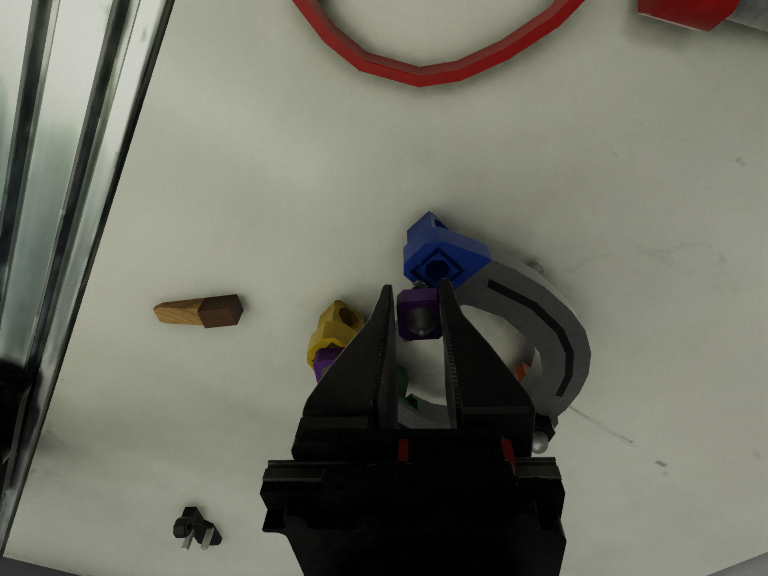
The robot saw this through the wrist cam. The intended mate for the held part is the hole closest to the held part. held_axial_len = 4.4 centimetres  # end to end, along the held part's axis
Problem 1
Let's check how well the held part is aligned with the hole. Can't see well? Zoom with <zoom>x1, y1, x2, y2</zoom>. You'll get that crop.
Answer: <zoom>370, 230, 470, 330</zoom>
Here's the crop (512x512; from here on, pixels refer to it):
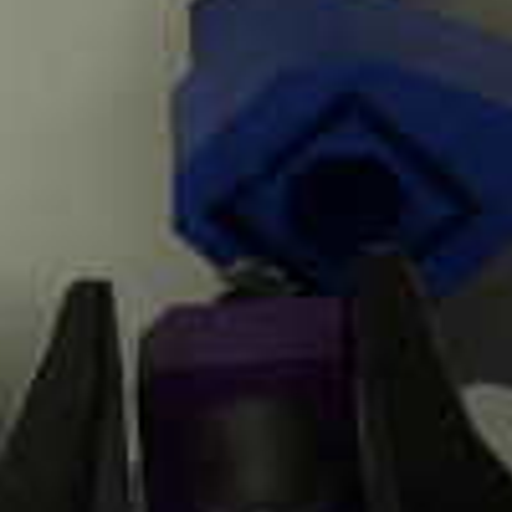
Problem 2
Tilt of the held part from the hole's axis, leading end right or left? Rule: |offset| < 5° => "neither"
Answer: neither
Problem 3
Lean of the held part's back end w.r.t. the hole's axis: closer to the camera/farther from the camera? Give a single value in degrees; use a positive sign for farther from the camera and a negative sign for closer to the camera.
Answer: -5
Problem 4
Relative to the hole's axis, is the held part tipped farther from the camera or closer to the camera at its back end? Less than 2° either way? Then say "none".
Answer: closer
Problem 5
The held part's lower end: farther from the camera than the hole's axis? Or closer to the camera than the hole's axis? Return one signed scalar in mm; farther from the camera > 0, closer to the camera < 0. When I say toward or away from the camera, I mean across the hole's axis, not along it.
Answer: 5
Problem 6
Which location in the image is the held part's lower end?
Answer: (251, 275)
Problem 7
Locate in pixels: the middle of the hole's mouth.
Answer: (346, 211)
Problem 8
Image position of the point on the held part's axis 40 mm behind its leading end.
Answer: (264, 504)
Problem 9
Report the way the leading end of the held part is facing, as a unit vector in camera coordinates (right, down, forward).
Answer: [0.04, -0.49, 0.87]
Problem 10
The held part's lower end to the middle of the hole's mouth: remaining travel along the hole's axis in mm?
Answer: 2 mm
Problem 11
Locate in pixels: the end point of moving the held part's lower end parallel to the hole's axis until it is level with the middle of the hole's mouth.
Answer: (250, 266)
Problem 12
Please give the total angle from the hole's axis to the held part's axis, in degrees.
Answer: 5°
